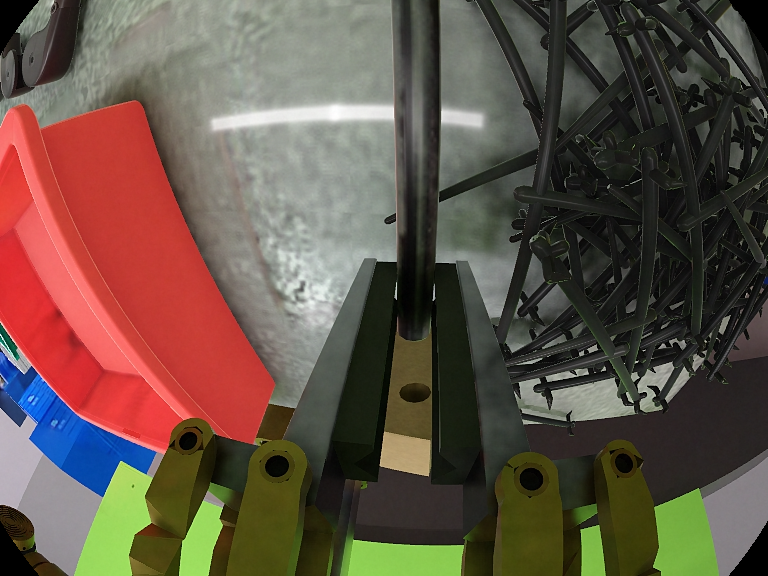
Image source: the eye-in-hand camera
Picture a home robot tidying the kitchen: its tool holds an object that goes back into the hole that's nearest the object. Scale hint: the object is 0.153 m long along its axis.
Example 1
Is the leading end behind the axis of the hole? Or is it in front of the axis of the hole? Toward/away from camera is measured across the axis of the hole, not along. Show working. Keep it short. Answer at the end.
Leading end at (413, 334), hole at (415, 392)
Gap along the axis ≈ 34.2 mm
Pushed straight in, it lands at (416, 386)
Its miss has a component of 6.3 px away from the viewer
Scale that way ≈ 1.73 px/mm
Offset = 6.3 / 1.73 = 3.6 mm
=> behind

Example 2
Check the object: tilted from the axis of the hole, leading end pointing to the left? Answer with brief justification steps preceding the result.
Leading end at (413, 334)
50 mm back along its center line: (417, 212)
If it were straight, that would be at (405, 213)
The difference has a component of 11.6 px to the right
At about 3.34 px/mm, that's 11.6 / 3.34 = 3.5 mm
Its rear end leans asin(3.5 / 50) = 4° that way, so its leading end points to the left
=> yes

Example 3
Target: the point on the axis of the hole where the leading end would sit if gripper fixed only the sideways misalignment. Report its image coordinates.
(412, 341)
